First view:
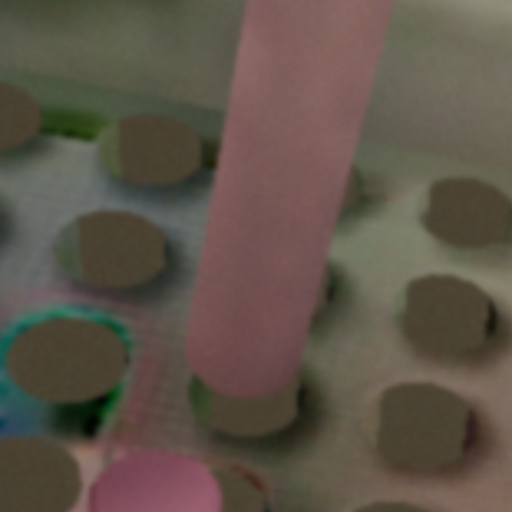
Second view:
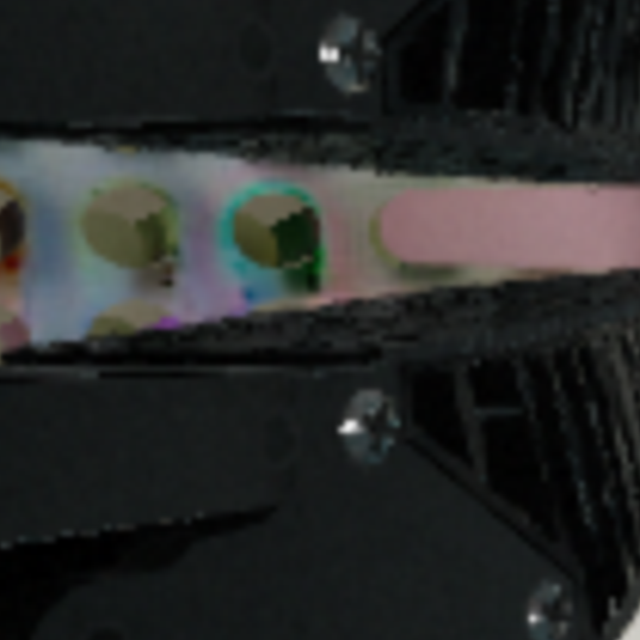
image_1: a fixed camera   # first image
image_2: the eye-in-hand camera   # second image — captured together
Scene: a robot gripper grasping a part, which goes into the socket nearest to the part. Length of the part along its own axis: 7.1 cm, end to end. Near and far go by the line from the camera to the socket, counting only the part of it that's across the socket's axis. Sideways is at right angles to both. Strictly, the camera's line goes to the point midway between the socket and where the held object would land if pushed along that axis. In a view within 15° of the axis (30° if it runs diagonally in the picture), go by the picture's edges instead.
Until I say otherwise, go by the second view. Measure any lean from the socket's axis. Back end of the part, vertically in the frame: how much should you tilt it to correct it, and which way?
9°, up
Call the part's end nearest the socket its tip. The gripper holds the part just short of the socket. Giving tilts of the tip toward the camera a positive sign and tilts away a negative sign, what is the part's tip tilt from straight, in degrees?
+4°
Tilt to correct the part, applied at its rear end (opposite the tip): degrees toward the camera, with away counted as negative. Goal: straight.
4°
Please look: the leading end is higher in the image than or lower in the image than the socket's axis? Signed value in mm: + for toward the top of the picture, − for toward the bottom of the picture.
0
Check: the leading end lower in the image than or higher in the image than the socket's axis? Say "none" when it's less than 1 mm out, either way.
none
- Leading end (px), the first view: (243, 350)
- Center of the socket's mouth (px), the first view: (247, 392)
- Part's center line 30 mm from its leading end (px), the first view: (300, 94)
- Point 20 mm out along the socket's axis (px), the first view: (250, 209)
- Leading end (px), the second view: (418, 227)
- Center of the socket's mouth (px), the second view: (410, 233)
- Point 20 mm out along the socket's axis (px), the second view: (463, 212)
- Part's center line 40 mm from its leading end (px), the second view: (591, 227)
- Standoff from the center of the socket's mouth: 5 mm
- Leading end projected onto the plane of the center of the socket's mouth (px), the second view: (406, 232)
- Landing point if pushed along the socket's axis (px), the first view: (242, 390)
